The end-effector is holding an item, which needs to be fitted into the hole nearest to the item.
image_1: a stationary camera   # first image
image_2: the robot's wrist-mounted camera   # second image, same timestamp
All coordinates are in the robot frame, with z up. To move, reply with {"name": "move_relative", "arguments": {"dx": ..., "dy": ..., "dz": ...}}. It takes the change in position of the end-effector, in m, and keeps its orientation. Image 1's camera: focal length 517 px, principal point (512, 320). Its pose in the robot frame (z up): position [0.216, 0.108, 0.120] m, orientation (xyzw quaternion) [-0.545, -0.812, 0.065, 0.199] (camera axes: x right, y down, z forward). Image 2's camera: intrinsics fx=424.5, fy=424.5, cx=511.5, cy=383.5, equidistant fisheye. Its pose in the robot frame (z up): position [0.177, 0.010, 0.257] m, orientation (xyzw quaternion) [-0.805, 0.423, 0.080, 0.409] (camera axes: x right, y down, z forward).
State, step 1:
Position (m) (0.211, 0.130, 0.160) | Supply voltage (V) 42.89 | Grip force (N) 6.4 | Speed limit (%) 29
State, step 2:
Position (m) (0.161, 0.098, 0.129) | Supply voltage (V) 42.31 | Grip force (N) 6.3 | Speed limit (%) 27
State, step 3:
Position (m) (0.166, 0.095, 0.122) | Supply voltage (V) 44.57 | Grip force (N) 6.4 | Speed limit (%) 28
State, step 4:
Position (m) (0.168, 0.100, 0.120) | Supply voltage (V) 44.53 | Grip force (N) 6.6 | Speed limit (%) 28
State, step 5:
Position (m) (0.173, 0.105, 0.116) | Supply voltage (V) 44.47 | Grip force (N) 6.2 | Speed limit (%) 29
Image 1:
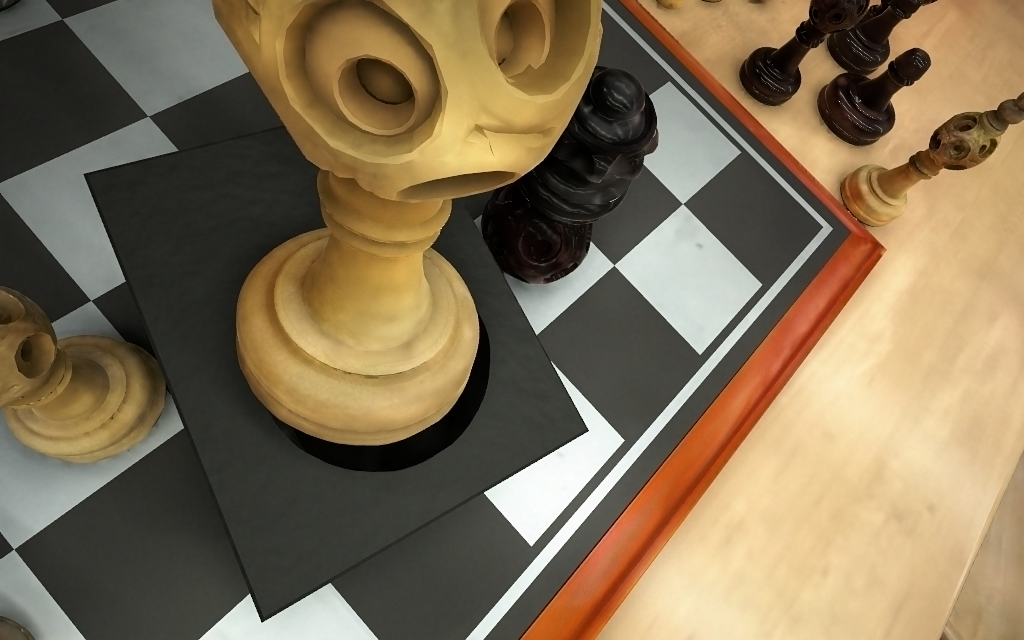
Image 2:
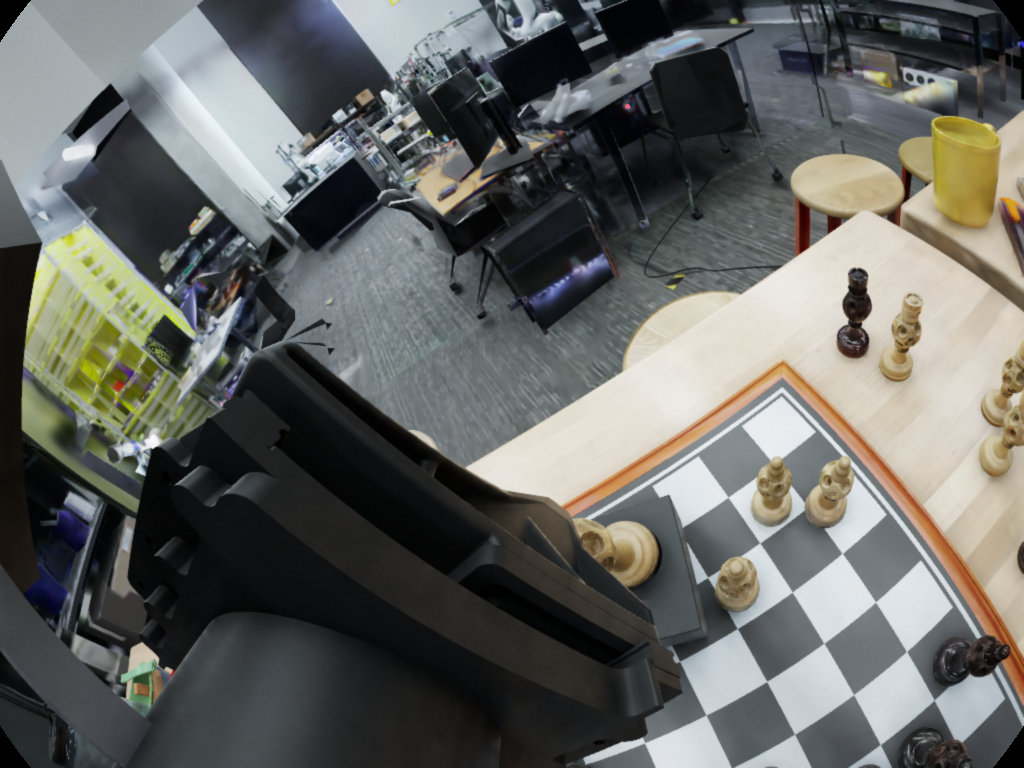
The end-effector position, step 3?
(0.166, 0.095, 0.122)
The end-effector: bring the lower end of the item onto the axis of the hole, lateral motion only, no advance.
{"name": "move_relative", "arguments": {"dx": -0.001, "dy": 0.003, "dz": 0.000}}
